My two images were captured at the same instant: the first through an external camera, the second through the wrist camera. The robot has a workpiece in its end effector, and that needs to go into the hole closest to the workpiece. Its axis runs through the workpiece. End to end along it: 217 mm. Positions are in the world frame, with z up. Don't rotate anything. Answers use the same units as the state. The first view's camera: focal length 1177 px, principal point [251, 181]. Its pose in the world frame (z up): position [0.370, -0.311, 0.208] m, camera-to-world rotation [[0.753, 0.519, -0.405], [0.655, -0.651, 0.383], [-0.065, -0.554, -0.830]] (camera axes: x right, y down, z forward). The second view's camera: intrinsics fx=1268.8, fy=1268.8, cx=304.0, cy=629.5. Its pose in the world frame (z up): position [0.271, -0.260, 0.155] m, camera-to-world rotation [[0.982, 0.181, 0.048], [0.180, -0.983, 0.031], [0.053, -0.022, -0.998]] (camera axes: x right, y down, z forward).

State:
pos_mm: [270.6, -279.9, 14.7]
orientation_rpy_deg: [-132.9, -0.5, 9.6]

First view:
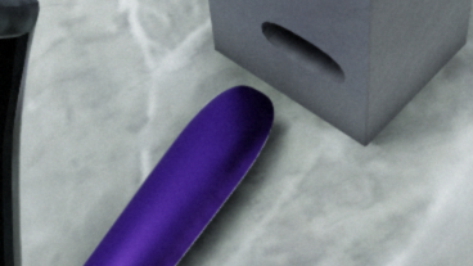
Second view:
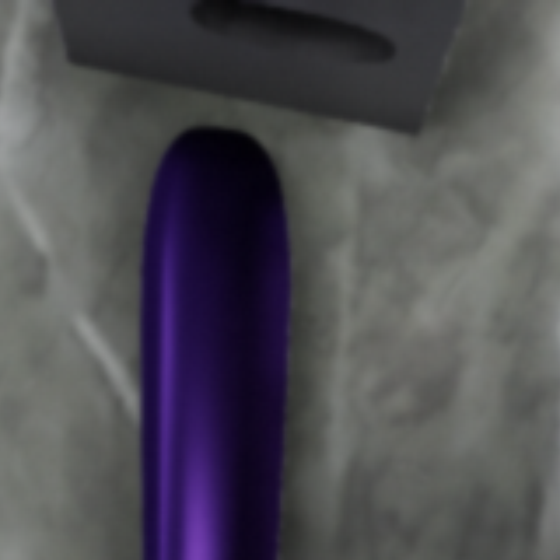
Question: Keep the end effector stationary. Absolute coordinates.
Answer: [270.6, -279.9, 14.7]
